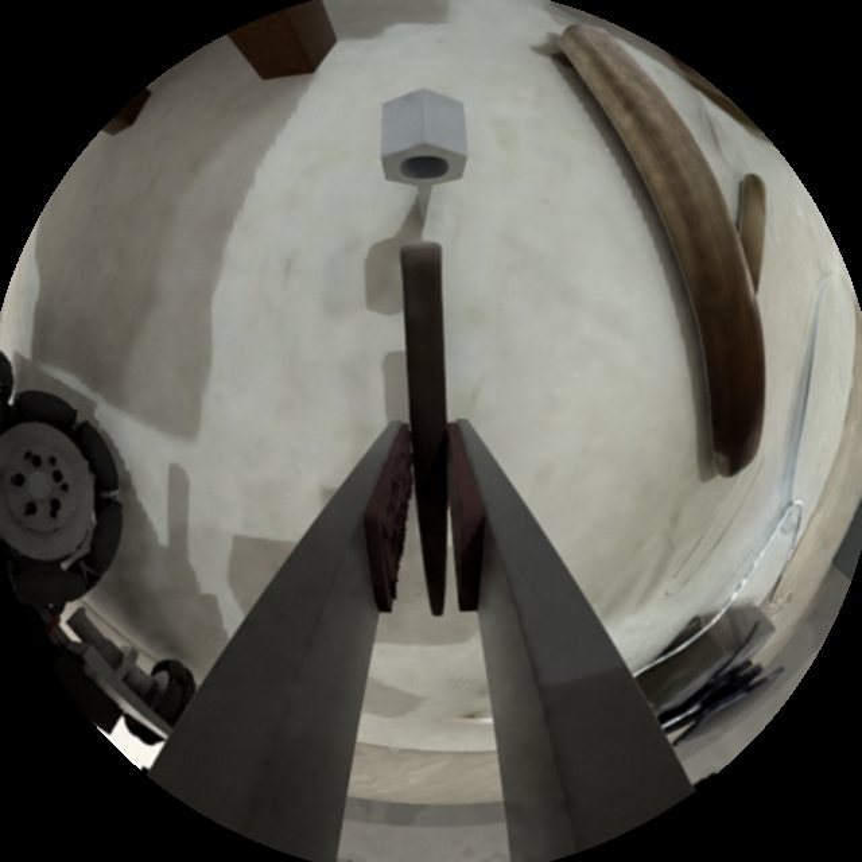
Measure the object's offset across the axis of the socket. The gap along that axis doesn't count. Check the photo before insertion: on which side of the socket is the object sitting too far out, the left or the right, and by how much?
The left, 1.6 mm
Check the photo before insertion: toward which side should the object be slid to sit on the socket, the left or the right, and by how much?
The right, 1.6 mm
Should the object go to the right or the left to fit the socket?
It should go to the right.
